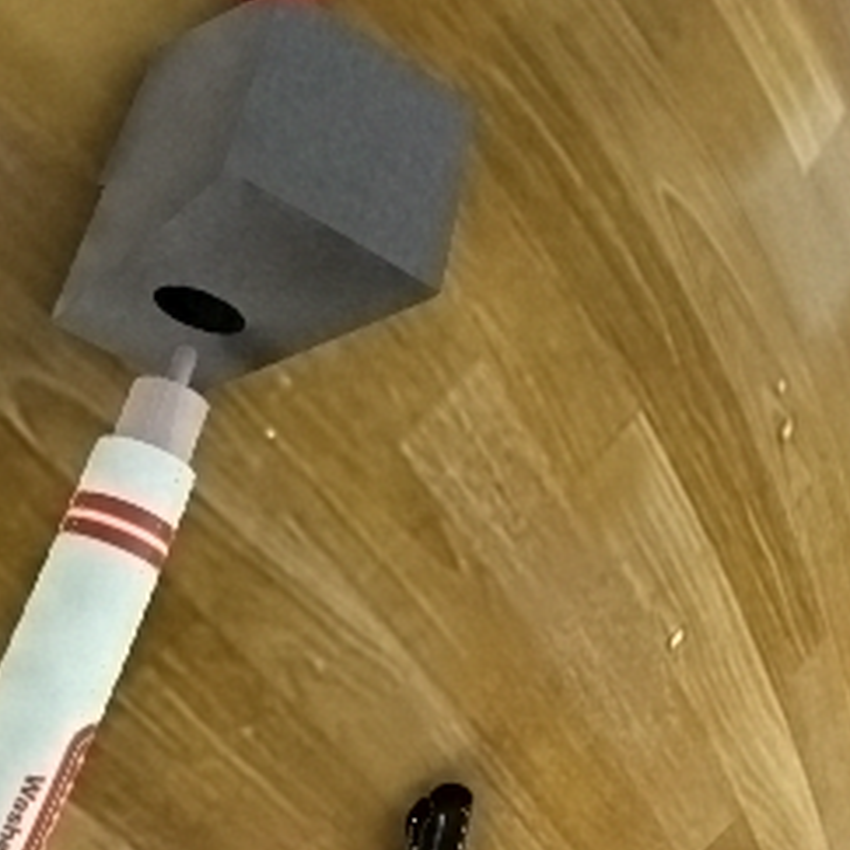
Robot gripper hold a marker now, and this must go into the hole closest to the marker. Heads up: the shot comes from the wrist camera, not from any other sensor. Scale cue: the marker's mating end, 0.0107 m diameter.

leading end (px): (189, 346)
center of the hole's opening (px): (199, 310)
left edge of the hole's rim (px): (153, 294)
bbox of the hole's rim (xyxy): [153, 285, 245, 334]
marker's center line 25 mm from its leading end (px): (125, 511)
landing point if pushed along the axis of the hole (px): (198, 319)
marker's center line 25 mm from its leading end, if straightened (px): (126, 514)

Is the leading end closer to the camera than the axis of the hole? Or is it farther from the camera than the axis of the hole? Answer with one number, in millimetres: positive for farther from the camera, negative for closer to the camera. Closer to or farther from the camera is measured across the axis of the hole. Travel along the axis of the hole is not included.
3.1

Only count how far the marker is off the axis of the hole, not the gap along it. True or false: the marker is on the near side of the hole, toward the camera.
False

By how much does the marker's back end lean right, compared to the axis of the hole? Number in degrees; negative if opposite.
-1

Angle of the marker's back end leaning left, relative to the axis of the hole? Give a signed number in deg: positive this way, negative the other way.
1

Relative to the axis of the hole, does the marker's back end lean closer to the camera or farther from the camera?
closer
